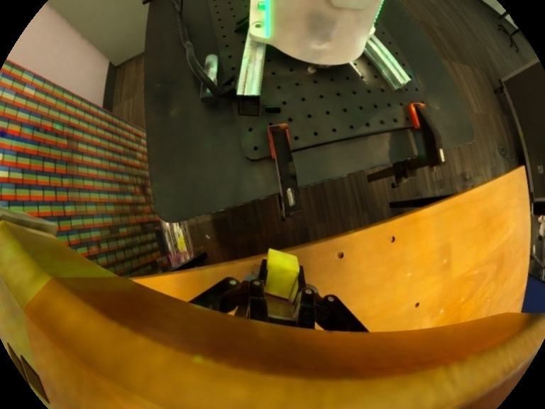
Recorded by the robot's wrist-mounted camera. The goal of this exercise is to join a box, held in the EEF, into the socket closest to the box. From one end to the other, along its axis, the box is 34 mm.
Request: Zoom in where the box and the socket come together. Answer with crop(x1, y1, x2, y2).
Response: crop(220, 230, 320, 330)
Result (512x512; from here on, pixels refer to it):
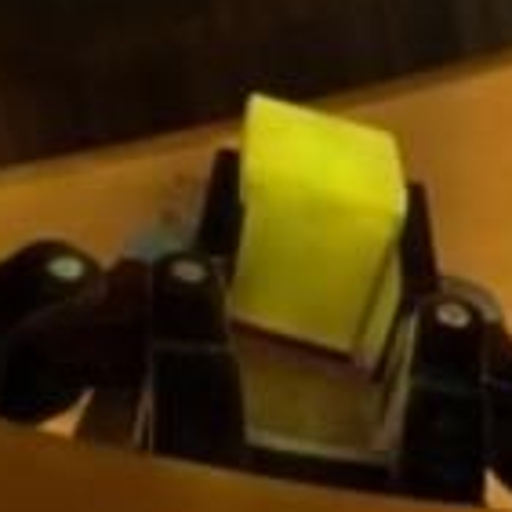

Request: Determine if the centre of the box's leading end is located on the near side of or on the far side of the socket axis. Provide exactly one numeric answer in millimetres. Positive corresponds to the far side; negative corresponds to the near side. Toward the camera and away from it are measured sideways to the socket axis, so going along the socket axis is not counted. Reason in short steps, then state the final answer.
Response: Leading end at (285,289), socket at (299,301)
Gap along the axis ≈ 5.3 mm
Pushed straight in, it lands at (279,308)
Its miss has a component of 11.7 px to the near side
Scale that way ≈ 3.19 px/mm
Offset = 11.7 / 3.19 = 3.7 mm
Answer: -3.7

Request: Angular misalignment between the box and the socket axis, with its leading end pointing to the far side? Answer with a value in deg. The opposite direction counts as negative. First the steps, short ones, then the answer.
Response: If it were straight, the box would be seen about 49° from end-on
It's seen about 49° from end-on
Its tail end leans 49 - 49 = 0°
Answer: 0

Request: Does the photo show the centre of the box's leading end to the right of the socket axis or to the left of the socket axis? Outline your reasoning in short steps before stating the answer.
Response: Leading end at (285,289), socket at (299,301)
Gap along the axis ≈ 5.3 mm
Pushed straight in, it lands at (279,308)
Its miss has a component of 17.4 px left
Scale that way ≈ 4.93 px/mm
Offset = 17.4 / 4.93 = 3.5 mm
Answer: left

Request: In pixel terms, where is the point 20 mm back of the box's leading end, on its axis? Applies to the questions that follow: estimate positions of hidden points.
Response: (306,213)

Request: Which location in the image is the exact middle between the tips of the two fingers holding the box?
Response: (310,203)

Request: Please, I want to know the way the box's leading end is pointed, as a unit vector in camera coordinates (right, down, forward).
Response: [-0.20, 0.92, 0.33]

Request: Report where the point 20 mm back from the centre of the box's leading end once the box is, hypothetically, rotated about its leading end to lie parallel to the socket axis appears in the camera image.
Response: (306,212)
